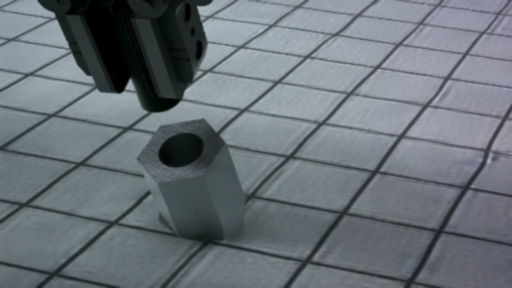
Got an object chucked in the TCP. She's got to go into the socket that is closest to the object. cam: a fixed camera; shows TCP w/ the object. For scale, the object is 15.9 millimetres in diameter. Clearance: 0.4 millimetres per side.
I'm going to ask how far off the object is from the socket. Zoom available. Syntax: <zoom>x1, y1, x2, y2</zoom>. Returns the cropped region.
<zoom>40, 0, 270, 230</zoom>
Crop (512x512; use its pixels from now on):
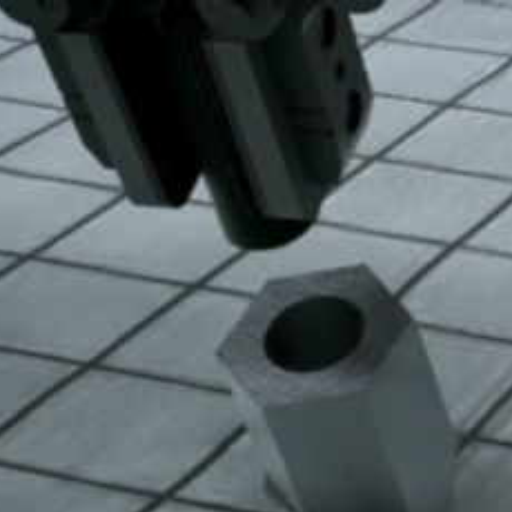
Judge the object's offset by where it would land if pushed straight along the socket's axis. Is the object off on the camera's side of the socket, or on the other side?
the other side
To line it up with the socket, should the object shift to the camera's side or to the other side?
the camera's side
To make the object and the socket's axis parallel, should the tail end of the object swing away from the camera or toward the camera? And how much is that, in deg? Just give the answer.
Toward, 1 degree
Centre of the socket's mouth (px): (313, 333)
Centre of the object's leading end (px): (271, 215)
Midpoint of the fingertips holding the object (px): (233, 137)
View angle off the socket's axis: 46 degrees
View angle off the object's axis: 50 degrees
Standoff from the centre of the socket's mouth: 23.4 mm
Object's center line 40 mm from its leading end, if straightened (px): (197, 22)
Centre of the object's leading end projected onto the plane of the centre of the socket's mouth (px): (310, 318)
